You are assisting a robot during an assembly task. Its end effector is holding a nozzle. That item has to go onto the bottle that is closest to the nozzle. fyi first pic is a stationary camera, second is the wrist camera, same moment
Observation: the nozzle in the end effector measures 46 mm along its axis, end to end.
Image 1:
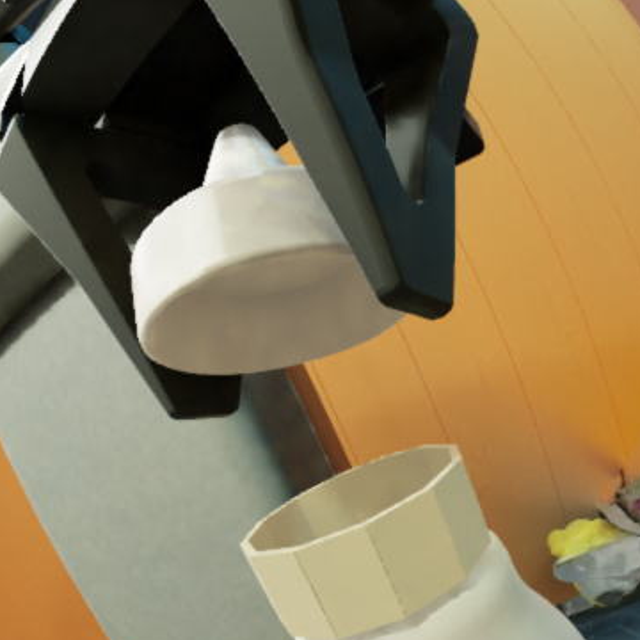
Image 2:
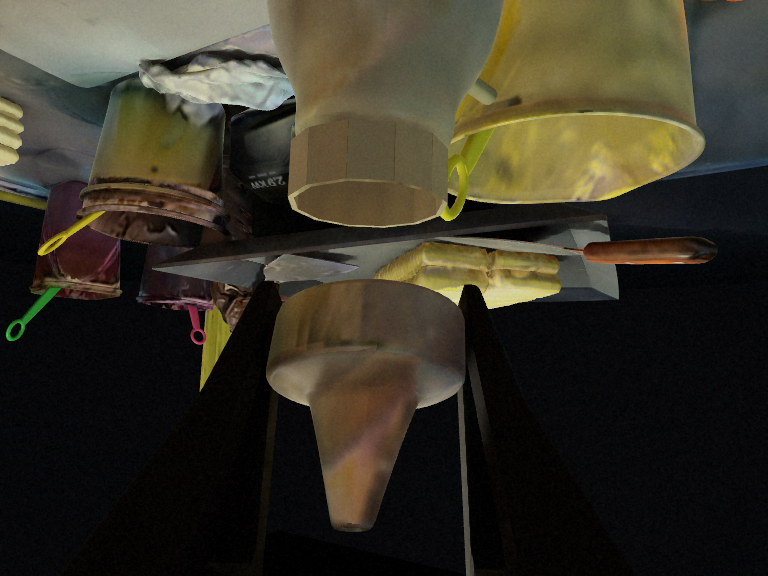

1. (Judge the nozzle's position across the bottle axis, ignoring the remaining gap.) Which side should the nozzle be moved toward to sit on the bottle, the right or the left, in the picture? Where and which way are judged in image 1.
left
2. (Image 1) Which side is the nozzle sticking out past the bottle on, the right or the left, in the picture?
right
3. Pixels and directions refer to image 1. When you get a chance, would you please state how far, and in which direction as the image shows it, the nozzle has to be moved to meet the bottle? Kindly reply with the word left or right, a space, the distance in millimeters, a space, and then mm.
left 1.3 mm
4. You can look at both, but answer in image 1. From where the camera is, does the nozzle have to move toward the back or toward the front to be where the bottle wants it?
back
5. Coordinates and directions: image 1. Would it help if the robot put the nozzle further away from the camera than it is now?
Yes
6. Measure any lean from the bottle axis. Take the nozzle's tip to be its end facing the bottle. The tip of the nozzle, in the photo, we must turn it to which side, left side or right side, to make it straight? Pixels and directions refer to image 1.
right
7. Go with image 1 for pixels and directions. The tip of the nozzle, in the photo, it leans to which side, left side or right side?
left
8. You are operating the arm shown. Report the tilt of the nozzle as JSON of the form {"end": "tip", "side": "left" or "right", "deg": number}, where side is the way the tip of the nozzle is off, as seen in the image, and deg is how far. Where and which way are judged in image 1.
{"end": "tip", "side": "left", "deg": 15}
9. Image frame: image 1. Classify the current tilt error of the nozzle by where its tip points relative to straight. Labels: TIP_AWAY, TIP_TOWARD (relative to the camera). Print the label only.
TIP_TOWARD
